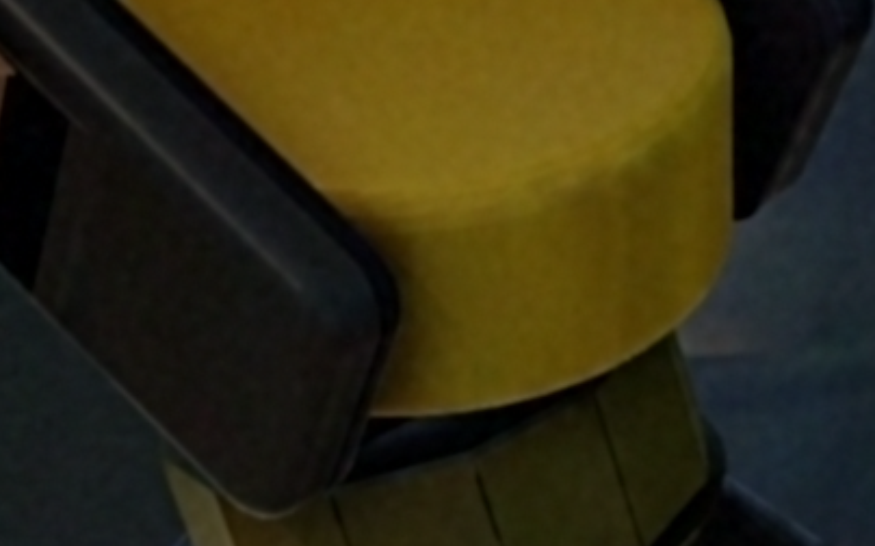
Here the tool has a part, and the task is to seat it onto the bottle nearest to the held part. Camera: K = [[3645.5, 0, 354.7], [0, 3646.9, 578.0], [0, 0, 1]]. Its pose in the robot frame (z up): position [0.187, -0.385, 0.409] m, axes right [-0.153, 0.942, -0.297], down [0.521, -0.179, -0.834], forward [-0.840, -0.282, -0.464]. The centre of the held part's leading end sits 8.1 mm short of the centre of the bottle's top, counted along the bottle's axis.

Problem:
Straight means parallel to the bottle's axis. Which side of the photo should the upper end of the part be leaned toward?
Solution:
The left.
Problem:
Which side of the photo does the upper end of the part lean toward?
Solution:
The right.
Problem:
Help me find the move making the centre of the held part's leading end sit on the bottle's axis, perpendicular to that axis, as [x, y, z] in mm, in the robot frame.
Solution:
[-1.1, -3.3, 0.0]
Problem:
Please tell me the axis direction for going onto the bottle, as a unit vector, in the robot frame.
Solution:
[0.00, 0.00, -1.00]
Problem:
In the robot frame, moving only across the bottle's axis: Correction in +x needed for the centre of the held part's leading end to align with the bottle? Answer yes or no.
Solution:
No
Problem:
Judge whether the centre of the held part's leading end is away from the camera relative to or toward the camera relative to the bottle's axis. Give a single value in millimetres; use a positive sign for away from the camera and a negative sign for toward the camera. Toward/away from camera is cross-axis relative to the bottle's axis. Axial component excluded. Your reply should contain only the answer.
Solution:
-2
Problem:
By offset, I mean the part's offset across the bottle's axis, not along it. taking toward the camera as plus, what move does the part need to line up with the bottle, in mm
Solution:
-2 mm
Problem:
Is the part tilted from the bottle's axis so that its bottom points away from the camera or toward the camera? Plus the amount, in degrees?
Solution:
Away, 11°
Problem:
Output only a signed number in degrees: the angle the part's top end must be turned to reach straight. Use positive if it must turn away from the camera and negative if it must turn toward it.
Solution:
11
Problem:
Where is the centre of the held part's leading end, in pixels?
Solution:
(416, 246)
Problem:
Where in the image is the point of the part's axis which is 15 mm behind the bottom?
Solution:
(402, 49)
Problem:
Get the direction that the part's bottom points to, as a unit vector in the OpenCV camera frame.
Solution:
[0.07, 0.78, 0.62]
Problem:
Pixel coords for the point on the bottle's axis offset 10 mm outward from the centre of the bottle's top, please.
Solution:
(363, 223)
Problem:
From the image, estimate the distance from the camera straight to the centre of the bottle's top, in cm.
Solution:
24.9 cm
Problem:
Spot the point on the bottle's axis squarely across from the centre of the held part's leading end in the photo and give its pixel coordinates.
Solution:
(371, 249)
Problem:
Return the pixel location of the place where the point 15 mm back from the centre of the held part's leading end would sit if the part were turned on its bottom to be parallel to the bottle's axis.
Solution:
(349, 42)
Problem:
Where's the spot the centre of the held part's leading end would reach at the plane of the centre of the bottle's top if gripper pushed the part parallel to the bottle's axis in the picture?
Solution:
(451, 351)
